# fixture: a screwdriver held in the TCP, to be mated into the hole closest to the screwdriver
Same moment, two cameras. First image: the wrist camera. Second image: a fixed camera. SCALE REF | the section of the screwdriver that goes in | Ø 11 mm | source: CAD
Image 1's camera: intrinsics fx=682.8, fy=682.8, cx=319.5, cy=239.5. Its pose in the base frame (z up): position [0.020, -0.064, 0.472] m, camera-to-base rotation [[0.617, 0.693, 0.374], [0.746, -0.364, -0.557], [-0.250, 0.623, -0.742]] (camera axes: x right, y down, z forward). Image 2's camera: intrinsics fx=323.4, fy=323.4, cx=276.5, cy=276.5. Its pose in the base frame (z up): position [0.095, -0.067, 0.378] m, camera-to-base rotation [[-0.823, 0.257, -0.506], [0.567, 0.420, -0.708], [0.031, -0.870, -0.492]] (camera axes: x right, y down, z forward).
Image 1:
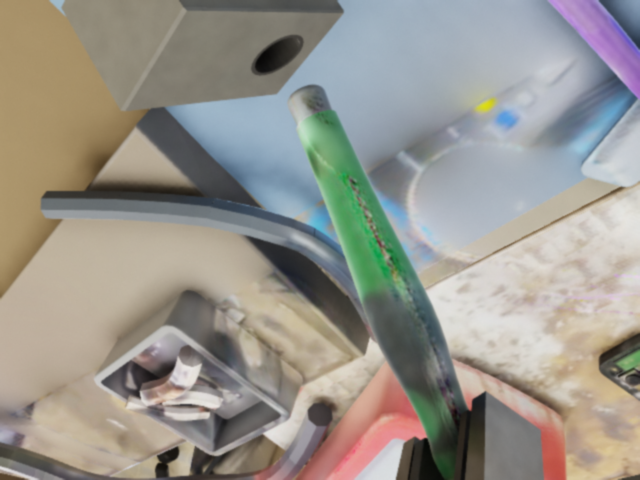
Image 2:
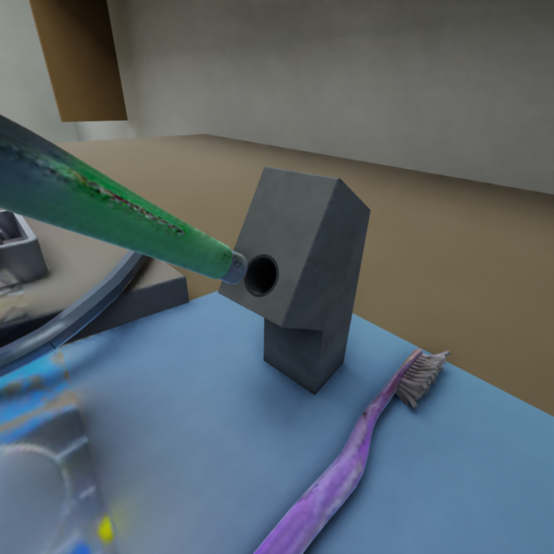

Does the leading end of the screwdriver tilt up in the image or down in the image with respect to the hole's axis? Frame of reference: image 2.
Down
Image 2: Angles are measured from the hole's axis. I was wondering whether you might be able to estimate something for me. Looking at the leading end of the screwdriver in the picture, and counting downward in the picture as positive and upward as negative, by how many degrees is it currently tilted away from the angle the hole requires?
+6°
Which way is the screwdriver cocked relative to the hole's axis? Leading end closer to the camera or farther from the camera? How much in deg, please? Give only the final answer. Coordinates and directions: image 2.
Closer, 6 deg
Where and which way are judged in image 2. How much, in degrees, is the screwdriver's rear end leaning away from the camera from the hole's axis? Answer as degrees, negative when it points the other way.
6
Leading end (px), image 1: x=303, y=92
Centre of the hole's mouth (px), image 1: x=277, y=55
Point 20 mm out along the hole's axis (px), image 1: x=320, y=122
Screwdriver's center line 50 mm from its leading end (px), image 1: x=388, y=283
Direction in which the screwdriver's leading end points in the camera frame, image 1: [-0.39, -0.90, 0.18]
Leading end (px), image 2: x=238, y=270
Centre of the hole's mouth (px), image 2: x=260, y=275
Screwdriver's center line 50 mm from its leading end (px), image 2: x=59, y=190
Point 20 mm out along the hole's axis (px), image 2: x=218, y=263
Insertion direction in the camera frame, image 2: [0.56, 0.17, 0.81]
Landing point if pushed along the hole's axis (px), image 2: x=260, y=276
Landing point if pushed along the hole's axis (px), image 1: x=279, y=54
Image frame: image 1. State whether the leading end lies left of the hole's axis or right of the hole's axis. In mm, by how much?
0 mm
